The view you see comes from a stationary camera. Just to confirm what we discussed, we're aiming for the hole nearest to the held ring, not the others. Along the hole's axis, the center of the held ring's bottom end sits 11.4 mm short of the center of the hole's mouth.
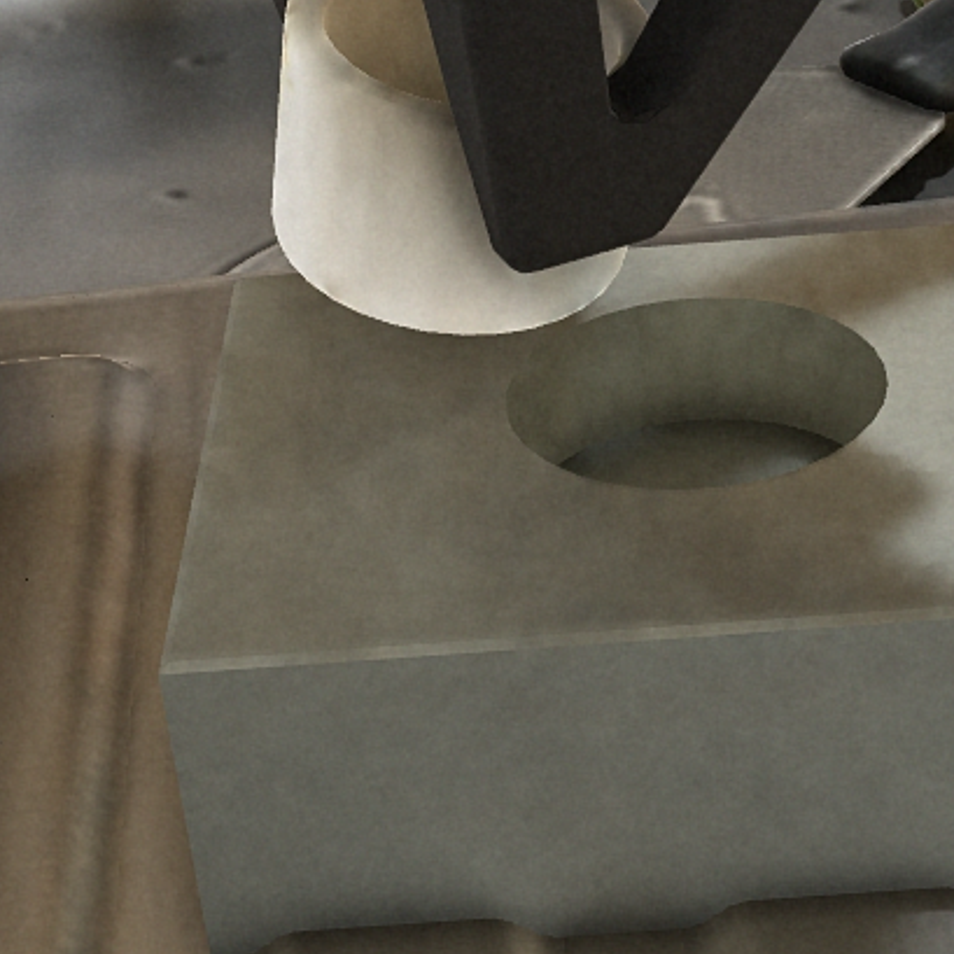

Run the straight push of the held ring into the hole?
No. Swing the held ring's tail end 11° left and 9° away from the camera, pivoting on its leading end. Shift the held ring 19 mm right and 10 mm towards the camera. Then guide it straight in.
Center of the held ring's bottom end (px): [449, 231]
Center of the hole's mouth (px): [695, 388]
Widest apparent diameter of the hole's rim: 382 px
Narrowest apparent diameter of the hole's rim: 189 px
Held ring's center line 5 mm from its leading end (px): [455, 181]
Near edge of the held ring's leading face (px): [448, 339]
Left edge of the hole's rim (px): [504, 406]
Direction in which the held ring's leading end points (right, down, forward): [-0.12, 0.77, 0.63]
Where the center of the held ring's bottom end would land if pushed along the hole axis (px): [463, 352]
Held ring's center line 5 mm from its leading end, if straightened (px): [443, 177]
